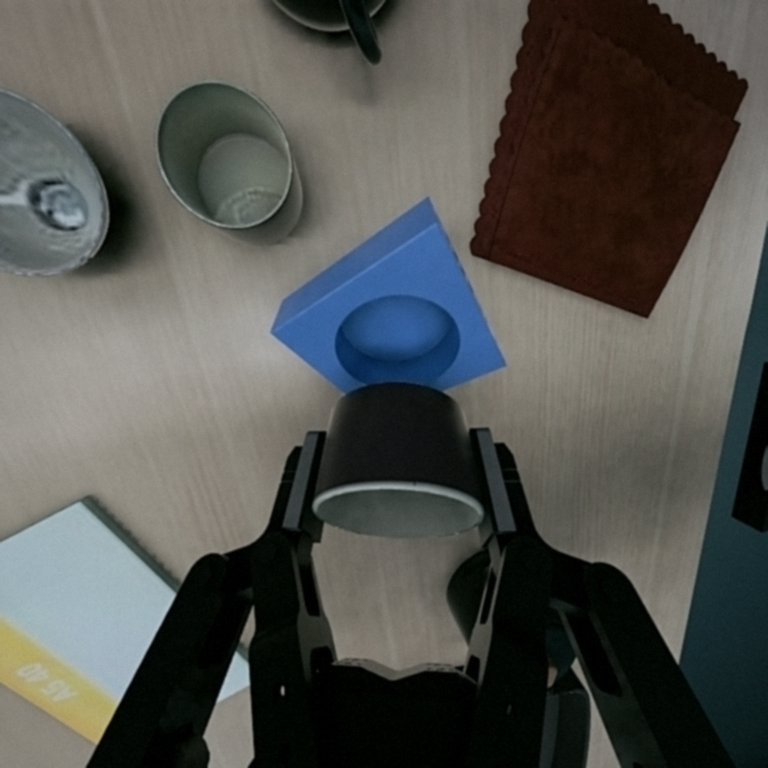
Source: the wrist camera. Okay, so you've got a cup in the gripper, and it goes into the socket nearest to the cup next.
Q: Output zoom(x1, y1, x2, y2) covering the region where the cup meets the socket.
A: zoom(120, 250, 500, 630)
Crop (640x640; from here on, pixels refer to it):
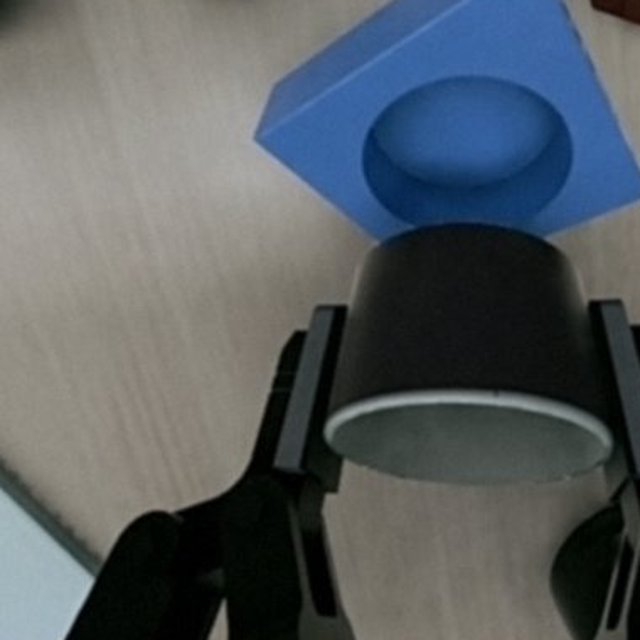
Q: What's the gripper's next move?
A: Tilt the cup's back end 3.4° to the right, pivoting on its leading end. Shift the cup 1.9 mm to the right and 9.0 mm toward the viewer. Then push it straight in.
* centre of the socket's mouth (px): x=467, y=168
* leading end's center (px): x=467, y=287
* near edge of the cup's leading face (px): x=462, y=216
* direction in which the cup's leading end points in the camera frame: [0.05, -0.76, 0.65]
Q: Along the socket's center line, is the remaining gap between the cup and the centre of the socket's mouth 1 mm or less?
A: no
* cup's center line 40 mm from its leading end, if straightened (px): x=475, y=449
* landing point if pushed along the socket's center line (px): x=462, y=190
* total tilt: 3.5°
